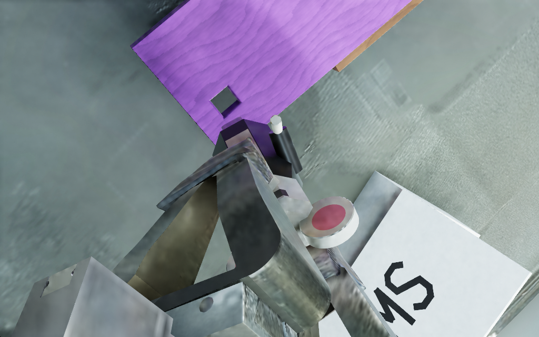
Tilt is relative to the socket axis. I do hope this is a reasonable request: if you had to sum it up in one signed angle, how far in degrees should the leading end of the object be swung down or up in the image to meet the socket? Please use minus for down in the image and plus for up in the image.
-4.4°
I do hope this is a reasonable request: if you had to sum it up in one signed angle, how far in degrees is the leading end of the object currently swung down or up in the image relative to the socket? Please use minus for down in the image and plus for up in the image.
+4.4°
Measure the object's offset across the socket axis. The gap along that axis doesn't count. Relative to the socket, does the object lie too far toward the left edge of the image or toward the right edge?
It lies too far toward the left edge.
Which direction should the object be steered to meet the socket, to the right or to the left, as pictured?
It should be steered to the right.
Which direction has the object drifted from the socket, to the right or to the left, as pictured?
It has drifted to the left.
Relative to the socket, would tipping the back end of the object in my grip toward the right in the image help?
Yes
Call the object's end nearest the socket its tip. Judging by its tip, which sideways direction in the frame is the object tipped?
Right
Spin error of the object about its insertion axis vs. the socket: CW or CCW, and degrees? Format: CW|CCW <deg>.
CW 8.4
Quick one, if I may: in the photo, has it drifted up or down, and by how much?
Down, 5 mm
